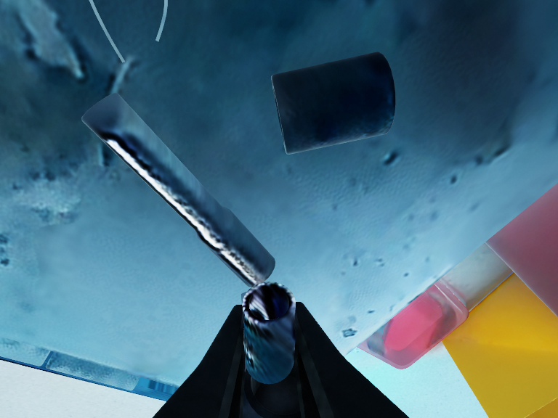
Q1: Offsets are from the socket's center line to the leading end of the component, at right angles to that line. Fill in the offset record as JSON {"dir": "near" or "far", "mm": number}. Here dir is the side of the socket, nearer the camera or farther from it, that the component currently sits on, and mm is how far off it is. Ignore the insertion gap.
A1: {"dir": "far", "mm": 5.7}

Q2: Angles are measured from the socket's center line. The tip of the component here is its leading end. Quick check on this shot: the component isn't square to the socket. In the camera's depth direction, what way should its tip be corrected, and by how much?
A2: Toward the camera, 4°

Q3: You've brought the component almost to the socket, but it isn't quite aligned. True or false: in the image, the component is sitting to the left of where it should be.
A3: True
